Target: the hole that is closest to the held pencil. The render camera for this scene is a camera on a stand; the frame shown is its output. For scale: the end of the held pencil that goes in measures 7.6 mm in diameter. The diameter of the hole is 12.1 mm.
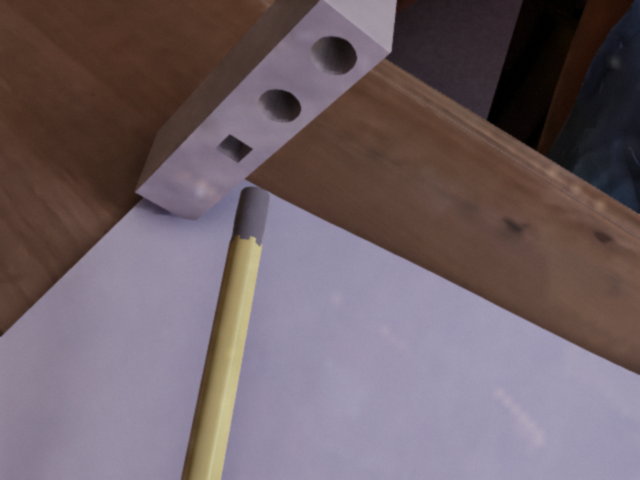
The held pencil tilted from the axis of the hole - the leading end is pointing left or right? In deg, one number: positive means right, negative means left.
-3
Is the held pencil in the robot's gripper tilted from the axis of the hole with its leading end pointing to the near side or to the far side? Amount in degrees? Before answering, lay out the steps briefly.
If it were straight, the held pencil would be seen about 50° from end-on
It's seen about 56° from end-on
Its back end leans 56 - 50 = 6° to the far side, so its leading end points to the near side
Final answer: 6° to the near side
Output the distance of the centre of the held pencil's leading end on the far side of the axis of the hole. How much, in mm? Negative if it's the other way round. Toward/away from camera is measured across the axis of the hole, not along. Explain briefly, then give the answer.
Leading end at (255, 193), hole at (279, 106)
Gap along the axis ≈ 34.8 mm
Pushed straight in, it lands at (278, 98)
Its miss has a component of 7.1 px to the near side
Scale that way ≈ 2.73 px/mm
Offset = 7.1 / 2.73 = 2.6 mm
Final answer: -2.6
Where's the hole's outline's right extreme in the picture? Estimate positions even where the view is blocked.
(300, 111)
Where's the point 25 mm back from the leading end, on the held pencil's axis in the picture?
(238, 284)
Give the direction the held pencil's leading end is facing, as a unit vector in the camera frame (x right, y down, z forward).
[0.11, -0.85, 0.52]
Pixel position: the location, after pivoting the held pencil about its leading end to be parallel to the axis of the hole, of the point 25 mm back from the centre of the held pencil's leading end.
(234, 277)
